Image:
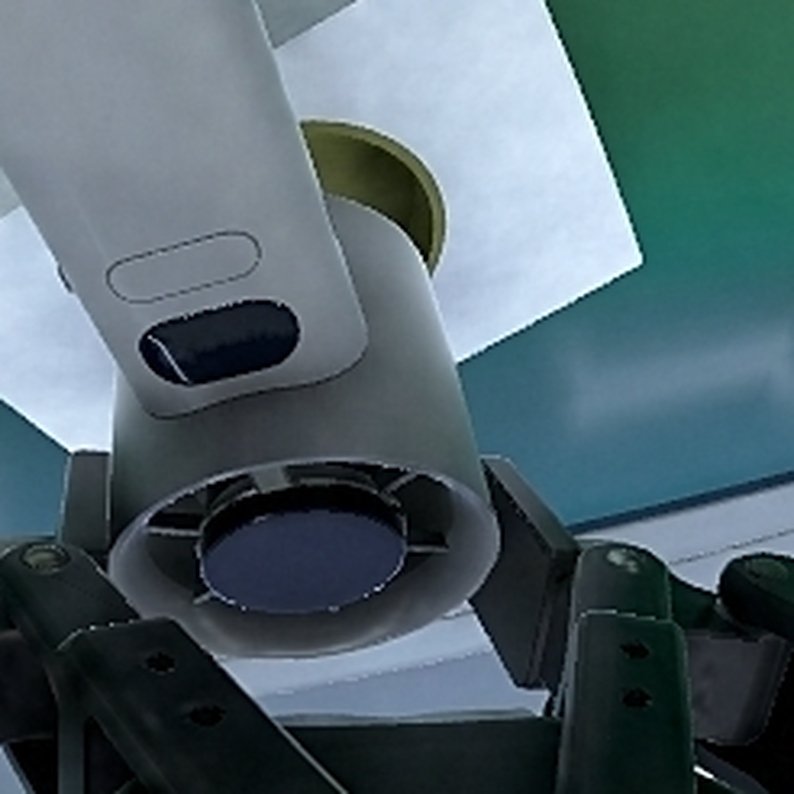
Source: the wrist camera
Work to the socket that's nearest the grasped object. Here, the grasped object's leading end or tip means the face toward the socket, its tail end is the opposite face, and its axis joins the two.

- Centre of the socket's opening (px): (282, 262)
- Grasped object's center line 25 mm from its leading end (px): (288, 419)
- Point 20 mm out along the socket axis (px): (310, 343)
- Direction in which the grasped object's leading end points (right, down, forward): [0.00, -0.73, 0.68]
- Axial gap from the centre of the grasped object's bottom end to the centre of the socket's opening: 8.1 mm
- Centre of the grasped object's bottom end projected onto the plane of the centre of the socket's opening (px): (264, 276)
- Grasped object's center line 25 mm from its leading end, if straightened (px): (309, 417)
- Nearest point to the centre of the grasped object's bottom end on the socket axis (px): (293, 293)

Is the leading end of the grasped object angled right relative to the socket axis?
Yes

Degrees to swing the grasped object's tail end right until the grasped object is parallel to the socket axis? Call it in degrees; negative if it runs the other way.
+8

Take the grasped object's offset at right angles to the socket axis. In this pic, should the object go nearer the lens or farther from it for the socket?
Nearer

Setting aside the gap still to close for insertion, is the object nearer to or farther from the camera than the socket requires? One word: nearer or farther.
farther

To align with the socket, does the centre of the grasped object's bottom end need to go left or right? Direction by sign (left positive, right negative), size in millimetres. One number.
-3.9

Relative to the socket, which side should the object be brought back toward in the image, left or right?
Right
